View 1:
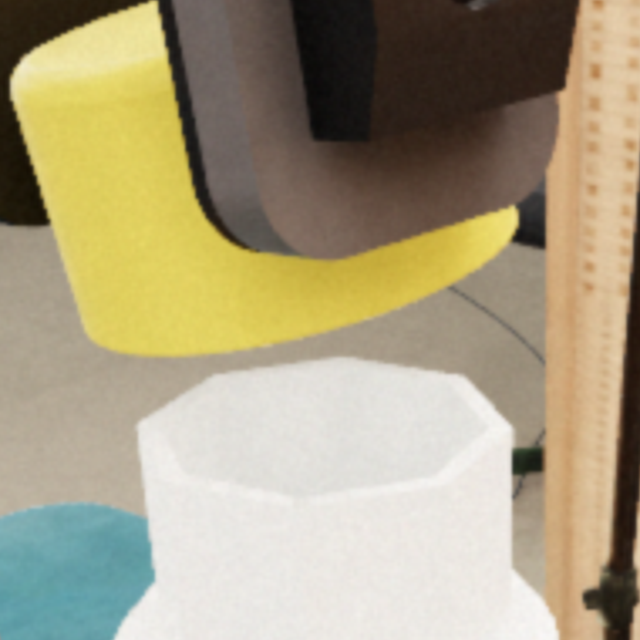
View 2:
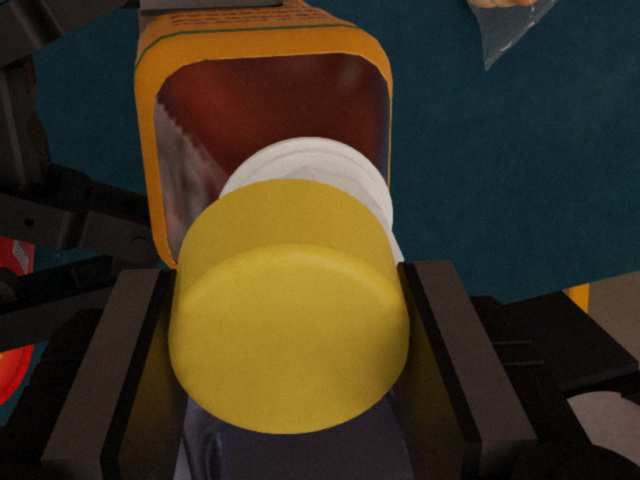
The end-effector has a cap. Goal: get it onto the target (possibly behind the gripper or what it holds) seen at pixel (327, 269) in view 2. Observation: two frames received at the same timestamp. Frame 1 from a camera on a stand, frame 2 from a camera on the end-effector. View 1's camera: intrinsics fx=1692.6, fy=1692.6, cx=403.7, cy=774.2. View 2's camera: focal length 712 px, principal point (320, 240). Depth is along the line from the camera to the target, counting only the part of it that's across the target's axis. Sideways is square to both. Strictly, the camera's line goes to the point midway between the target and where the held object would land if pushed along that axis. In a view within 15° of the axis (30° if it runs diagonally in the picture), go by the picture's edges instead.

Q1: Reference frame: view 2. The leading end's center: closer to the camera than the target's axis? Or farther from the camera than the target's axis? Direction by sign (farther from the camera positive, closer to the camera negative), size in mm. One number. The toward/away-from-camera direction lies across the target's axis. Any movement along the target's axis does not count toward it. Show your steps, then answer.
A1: View 2: leading end at (286, 272), target at (327, 269)
View 1: leading end at (299, 269), target at (323, 425)
Let g be the gap along the axis, d the offset away from view 2's camera, and s the offset to the right in view 2
s ≈ -5.8 mm
In view 2 it looks -2.1 mm out along the axis: 0.5 g + 0.86 d + 0.04 s = -2.1
In view 1 it looks 10.7 mm out along the axis: 0.92 g - 0.32 d - 0.22 s = 10.7
Solving: g = 7.9 mm, d = -6.8 mm
So: -6.8
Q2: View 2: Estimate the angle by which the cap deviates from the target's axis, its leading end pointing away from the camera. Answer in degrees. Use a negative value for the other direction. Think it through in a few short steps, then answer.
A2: Leading end at (286, 272)
10 mm back along its center line: (289, 316)
If it were straight, that would be at (299, 307)
The difference has a component of 4.8 px farther from the camera
At about 6.42 px/mm, that's 4.8 / 6.42 = 0.7 mm
Its back end leans asin(0.7 / 10) = 4° that way, so its leading end points closer to the camera
So: -4
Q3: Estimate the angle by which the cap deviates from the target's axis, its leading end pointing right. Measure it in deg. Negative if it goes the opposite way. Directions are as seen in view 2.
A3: 10
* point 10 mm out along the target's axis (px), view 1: (315, 279)
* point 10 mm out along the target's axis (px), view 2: (342, 299)
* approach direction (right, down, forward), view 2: [-0.22, -0.41, 0.88]
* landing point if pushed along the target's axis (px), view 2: (277, 249)
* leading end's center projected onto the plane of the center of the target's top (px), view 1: (306, 377)
